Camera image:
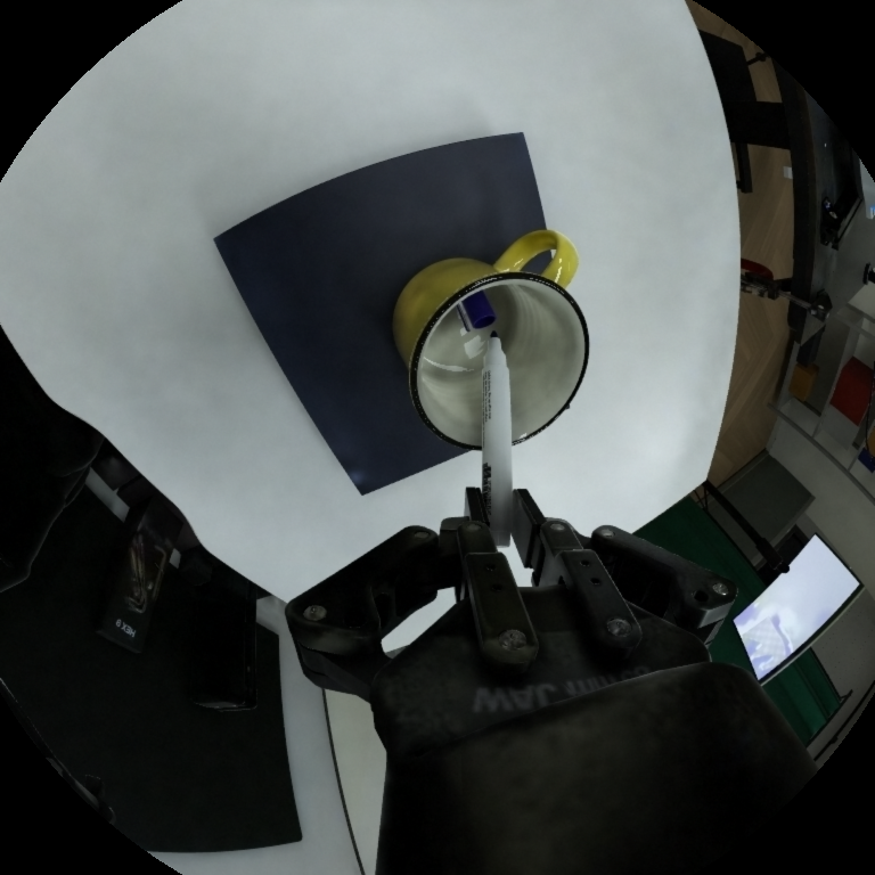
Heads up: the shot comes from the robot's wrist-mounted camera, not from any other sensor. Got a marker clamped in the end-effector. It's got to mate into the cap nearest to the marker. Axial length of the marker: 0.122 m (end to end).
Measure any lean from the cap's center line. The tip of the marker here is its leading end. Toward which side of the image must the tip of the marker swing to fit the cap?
Left
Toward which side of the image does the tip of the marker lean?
Right
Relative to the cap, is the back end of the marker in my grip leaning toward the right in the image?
No
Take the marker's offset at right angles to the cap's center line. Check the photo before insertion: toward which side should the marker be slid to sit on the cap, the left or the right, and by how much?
The left, 2.7 mm
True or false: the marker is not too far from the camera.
False
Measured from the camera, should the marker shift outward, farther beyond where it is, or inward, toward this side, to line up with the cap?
Inward
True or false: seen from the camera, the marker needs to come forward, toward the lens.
True
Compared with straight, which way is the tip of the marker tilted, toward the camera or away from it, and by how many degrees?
Away from the camera, 19°
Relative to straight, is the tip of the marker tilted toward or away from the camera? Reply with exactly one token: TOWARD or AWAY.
AWAY
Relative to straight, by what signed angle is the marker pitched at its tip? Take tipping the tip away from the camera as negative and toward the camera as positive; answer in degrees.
-19°
